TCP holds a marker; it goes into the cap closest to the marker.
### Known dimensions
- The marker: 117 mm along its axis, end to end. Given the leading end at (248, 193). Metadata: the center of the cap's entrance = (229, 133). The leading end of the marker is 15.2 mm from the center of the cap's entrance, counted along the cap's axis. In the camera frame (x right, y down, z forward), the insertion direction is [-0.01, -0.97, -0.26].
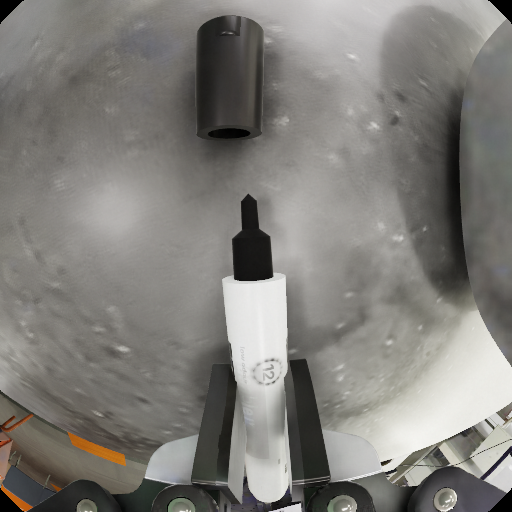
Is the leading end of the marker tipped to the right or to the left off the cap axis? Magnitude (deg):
2° left

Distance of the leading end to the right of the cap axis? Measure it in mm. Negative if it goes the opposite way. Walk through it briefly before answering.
Leading end at (248, 193), cap at (229, 133)
Gap along the axis ≈ 15.2 mm
Pushed straight in, it lands at (247, 133)
Its miss has a component of 18.5 px to the right
Scale that way ≈ 4.05 px/mm
Offset = 18.5 / 4.05 = 4.6 mm
So: 4.6

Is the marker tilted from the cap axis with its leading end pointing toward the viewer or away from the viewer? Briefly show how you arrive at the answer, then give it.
Leading end at (248, 193)
50 mm back along its center line: (260, 376)
If it were straight, that would be at (251, 359)
The difference has a component of 19.7 px toward the viewer
At about 2.15 px/mm, that's 19.7 / 2.15 = 9.2 mm
Its back end leans asin(9.2 / 50) = 11° that way, so its leading end points away from the viewer
So: Away
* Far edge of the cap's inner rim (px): (229, 138)
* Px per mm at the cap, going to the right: 4.1
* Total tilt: 11°
